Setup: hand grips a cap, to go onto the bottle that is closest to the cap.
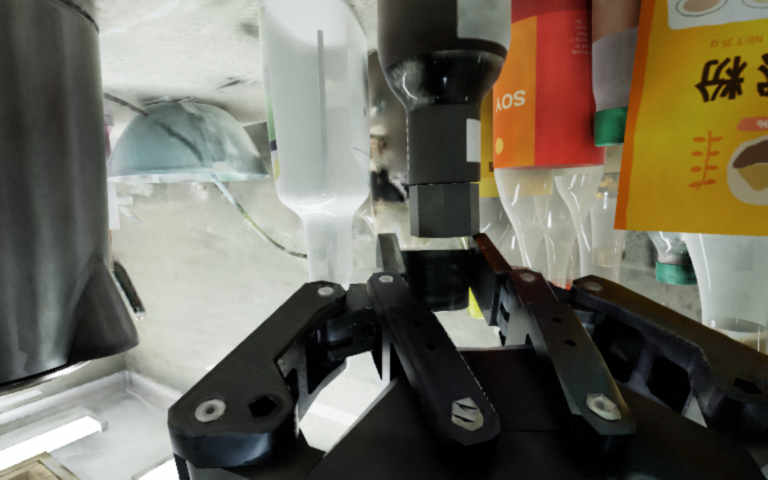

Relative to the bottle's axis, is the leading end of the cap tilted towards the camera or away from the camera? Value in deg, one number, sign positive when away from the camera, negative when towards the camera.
7
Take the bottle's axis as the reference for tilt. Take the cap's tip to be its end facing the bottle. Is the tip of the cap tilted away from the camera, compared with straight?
Yes
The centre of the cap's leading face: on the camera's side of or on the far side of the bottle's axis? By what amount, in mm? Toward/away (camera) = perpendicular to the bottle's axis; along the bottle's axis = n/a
Can't tell exactly from this view: somewhere between 9 mm to the camera's side and 8 mm to the far side. I'd look again from closer, or from another side.
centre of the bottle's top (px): (444, 234)
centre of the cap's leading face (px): (429, 249)
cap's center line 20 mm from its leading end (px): (430, 297)
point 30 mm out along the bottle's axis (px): (446, 304)
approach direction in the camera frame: [-0.04, -0.99, -0.11]
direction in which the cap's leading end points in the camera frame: [-0.02, -1.00, 0.02]
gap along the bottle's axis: 6 mm
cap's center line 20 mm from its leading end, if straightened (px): (430, 295)
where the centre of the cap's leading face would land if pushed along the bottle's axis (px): (428, 234)
